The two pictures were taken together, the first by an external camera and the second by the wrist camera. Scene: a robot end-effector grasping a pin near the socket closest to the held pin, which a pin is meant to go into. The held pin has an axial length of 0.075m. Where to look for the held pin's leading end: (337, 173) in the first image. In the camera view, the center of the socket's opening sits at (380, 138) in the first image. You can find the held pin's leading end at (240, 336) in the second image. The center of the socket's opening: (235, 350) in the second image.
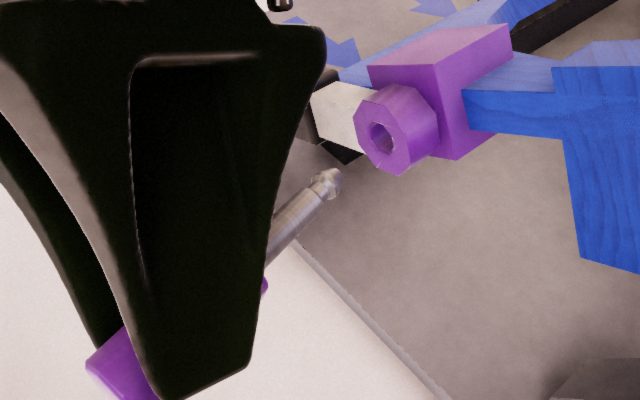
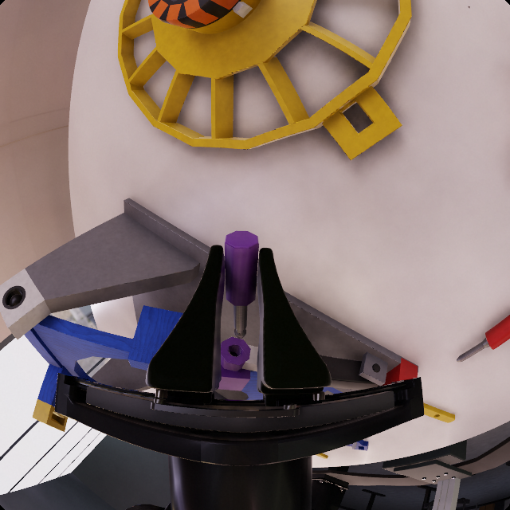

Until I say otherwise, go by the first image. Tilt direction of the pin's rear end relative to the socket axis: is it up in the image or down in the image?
down

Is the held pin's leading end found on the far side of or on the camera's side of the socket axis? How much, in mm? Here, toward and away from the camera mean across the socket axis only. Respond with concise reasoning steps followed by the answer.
The first image: leading end at (337, 173), socket at (380, 138)
The second image: leading end at (240, 336), socket at (235, 350)
Let g be the gap along the axis, d the offset away from the first image's camera, and s the offset downward in the first image
s ≈ 1.7 mm
In the first image it looks 14.6 mm out along the axis: 0.84 g + 0.54 d = 14.6
In the second image it looks -0.8 mm across the axis (right is positive): 0.71 d - 0.71 s = -0.8
Solving: g = 17.0 mm, d = 0.6 mm
Answer: 0.6 mm to the far side

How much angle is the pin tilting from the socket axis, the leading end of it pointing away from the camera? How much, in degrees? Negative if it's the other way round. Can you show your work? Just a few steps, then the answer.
If it were straight, the pin would be seen about 63° from end-on
It's seen about 55° from end-on
Its rear end leans 63 - 55 = 8° towards the camera, so its leading end points away from the camera
Answer: 8
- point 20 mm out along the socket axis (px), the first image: (325, 173)
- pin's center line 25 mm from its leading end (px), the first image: (277, 232)
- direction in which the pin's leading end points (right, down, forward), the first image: [0.60, -0.60, 0.53]
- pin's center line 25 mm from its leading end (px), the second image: (240, 311)
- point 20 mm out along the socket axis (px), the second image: (241, 336)
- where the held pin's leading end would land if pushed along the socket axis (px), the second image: (235, 348)
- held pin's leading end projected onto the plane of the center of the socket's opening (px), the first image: (382, 144)
